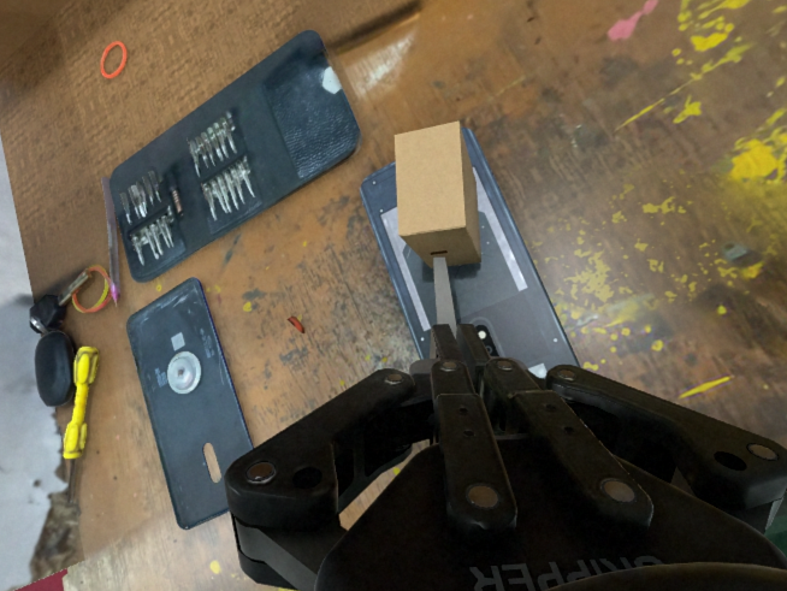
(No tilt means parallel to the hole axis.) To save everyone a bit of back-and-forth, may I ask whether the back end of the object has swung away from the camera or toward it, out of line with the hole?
Toward

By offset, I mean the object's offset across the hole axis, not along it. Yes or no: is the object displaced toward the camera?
Yes

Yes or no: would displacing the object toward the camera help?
No

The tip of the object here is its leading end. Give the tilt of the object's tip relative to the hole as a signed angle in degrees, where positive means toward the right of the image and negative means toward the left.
-2.9°
